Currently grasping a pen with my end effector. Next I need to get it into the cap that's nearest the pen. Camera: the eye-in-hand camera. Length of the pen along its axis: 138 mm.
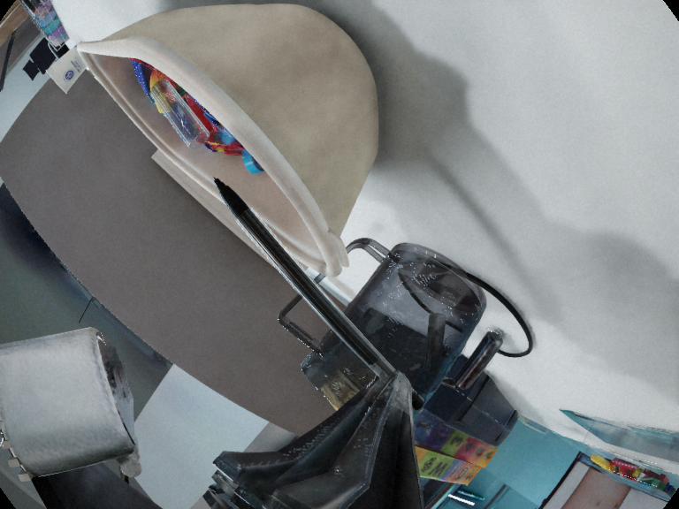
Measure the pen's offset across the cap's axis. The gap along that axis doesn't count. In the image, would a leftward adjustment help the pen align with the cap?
No
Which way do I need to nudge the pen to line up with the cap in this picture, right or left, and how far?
Right, 4.4 mm
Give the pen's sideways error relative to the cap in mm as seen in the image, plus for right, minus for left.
-4.4 mm
